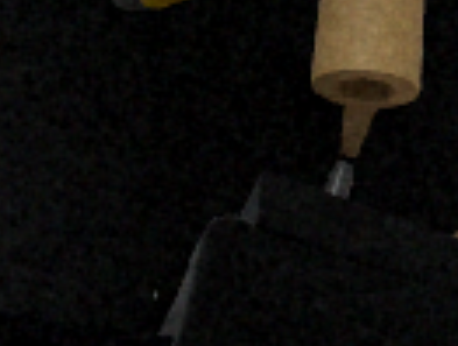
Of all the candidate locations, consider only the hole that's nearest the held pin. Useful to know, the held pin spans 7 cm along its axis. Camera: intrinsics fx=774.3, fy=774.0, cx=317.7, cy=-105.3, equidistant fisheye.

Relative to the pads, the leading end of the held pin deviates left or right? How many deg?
Can't tell exactly from this view: probably between 13° left and 23° right. A closer look or another angle would help.
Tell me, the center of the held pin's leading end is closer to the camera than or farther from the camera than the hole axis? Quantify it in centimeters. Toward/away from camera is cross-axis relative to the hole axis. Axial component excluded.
Can't tell exactly from this view: probably between 0.30 cm closer and 0.80 cm farther. A closer look or another angle would help.
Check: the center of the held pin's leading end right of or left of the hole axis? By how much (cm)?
0.33 cm left
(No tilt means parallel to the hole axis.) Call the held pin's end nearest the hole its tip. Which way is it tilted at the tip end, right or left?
right
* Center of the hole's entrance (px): [365, 89]
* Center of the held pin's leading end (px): [345, 163]
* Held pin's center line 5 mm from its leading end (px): [339, 182]
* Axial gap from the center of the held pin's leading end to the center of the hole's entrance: 1.80 cm
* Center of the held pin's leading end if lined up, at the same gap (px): [359, 158]
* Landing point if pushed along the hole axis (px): [351, 96]
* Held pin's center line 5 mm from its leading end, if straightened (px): [343, 182]
